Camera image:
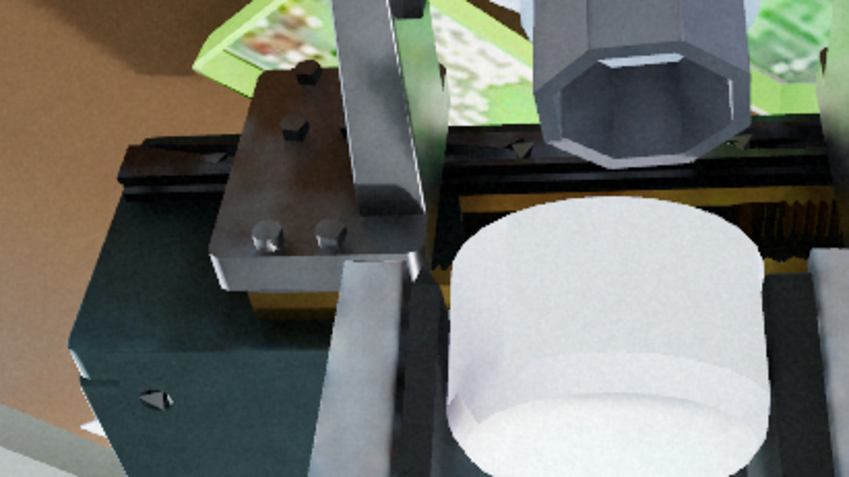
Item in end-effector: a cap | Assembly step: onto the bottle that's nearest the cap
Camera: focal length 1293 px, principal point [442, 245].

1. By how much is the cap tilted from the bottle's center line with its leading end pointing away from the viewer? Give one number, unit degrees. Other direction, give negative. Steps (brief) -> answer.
If it were straight, the cap would be seen about 62° from end-on
It's seen about 61° from end-on
Its tail end leans 62 - 61 = 1° toward the viewer, so its leading end points away from the viewer
Final answer: 1
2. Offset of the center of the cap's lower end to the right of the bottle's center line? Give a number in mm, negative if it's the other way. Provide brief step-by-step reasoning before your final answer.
Leading end at [605, 278], bottle at [642, 109]
Gap along the axis ≈ 14.3 mm
Pushed straight on, it lands at [601, 113]
Its miss has a component of 41.4 px to the left
Scale that way ≈ 13.22 px/mm
Offset = 41.4 / 13.22 = 3.1 mm
Final answer: -3.1
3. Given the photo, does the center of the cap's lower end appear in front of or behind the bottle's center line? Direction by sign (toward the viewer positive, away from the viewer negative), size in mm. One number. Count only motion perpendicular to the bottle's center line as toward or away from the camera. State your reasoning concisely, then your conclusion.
Leading end at [605, 278], bottle at [642, 109]
Gap along the axis ≈ 14.3 mm
Pushed straight on, it lands at [601, 113]
Its miss has a component of 2.7 px away from the viewer
Scale that way ≈ 7.6 px/mm
Offset = 2.7 / 7.6 = 0.4 mm
Final answer: -0.4
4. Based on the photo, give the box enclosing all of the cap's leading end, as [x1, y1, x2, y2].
[452, 196, 762, 344]
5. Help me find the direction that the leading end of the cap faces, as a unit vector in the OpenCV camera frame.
[0.04, -0.87, 0.50]
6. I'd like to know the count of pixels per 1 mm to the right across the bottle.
13.3
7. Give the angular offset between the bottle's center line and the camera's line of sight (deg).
55°
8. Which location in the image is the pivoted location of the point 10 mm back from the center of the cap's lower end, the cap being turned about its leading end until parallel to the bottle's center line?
[607, 409]
